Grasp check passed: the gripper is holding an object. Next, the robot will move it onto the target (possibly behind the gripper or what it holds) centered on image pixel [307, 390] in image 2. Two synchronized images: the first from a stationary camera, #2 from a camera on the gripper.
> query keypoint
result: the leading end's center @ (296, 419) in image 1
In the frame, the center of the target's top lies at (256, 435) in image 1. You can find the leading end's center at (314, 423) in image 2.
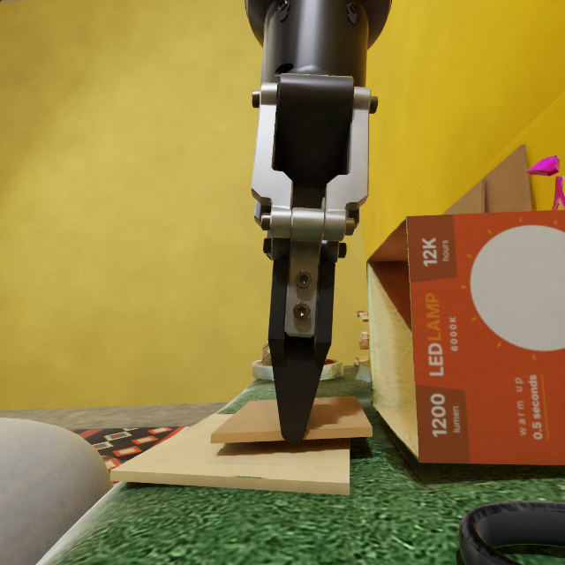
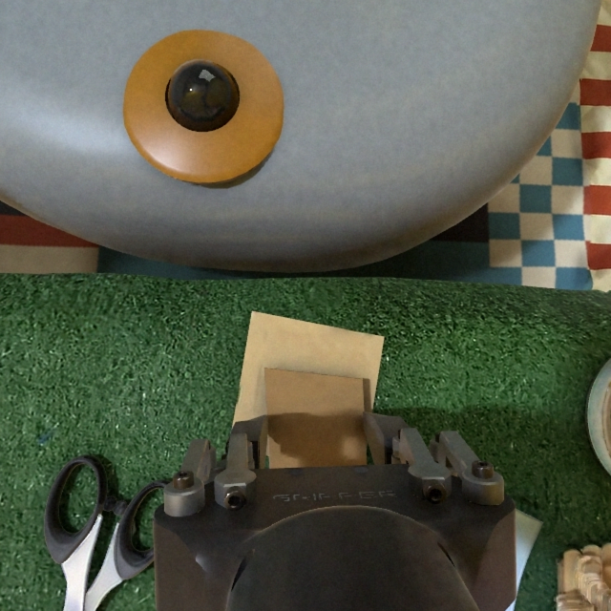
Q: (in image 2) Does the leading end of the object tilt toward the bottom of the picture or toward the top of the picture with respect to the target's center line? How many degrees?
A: up, 1 degree
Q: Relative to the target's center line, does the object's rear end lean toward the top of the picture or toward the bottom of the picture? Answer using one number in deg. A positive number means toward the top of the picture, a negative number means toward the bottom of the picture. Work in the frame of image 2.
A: -1
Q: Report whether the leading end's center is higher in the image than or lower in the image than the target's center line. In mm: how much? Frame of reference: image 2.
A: lower, 16 mm
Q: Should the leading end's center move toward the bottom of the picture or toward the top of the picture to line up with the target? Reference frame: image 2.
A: up
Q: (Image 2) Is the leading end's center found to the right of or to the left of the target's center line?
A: right
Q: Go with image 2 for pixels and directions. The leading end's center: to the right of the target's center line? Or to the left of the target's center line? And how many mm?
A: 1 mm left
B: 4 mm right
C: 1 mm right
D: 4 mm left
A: B
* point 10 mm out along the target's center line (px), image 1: (255, 409)
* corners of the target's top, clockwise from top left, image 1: (110, 472), (209, 412), (351, 412), (349, 481)
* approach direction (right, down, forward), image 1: [0.05, 0.99, -0.14]
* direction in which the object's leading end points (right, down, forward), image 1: [0.04, 0.99, -0.14]
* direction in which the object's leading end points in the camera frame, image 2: [-0.02, 0.07, 1.00]
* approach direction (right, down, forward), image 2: [-0.03, 0.09, 1.00]
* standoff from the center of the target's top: 4 mm
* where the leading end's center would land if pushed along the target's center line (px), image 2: (314, 421)
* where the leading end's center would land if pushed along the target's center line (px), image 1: (296, 431)
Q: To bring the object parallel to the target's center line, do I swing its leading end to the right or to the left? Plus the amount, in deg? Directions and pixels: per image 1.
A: right, 1 degree
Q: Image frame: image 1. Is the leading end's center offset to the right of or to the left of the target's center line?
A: right
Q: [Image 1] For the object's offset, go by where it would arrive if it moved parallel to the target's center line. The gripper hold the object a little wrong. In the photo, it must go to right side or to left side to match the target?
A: Left side
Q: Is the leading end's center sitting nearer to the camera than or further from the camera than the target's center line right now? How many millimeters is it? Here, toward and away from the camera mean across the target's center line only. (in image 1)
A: further, 2 mm
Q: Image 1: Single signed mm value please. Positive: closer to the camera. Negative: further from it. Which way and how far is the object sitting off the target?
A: -2
